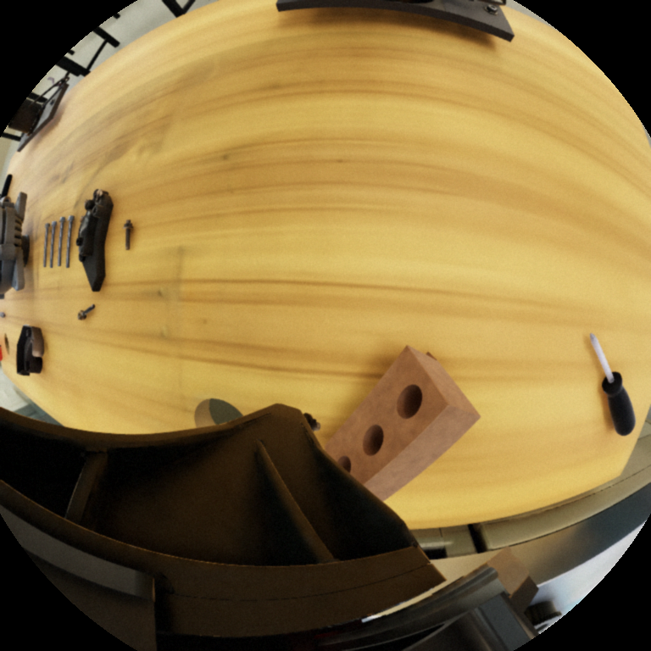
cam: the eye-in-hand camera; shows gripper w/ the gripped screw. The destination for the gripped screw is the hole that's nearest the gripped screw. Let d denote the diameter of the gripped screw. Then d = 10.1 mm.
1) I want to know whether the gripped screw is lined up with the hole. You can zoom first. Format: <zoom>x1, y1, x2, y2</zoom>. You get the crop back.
<zoom>270, 380, 400, 510</zoom>
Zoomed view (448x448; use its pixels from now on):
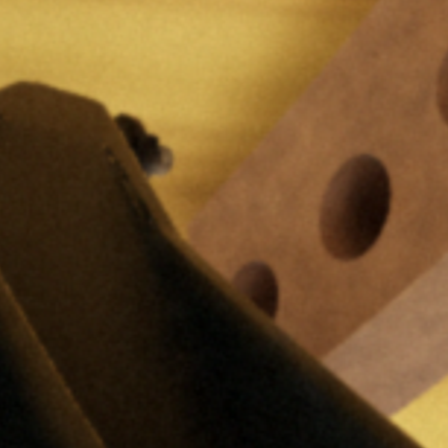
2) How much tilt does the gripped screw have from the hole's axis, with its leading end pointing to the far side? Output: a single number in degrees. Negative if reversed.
8
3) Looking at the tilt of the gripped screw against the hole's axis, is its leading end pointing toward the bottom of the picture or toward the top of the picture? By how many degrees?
up, 4 degrees
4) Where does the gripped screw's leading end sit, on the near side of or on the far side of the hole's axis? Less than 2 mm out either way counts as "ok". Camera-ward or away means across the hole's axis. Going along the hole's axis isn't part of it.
far side
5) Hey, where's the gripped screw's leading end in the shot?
(166, 161)
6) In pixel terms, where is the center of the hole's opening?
(353, 207)
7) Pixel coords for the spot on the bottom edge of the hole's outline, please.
(338, 260)
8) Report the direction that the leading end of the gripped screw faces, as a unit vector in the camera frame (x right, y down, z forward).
[0.81, 0.36, 0.46]
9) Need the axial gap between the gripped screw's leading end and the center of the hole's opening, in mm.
27 mm
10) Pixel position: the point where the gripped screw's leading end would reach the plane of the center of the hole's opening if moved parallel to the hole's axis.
(331, 204)
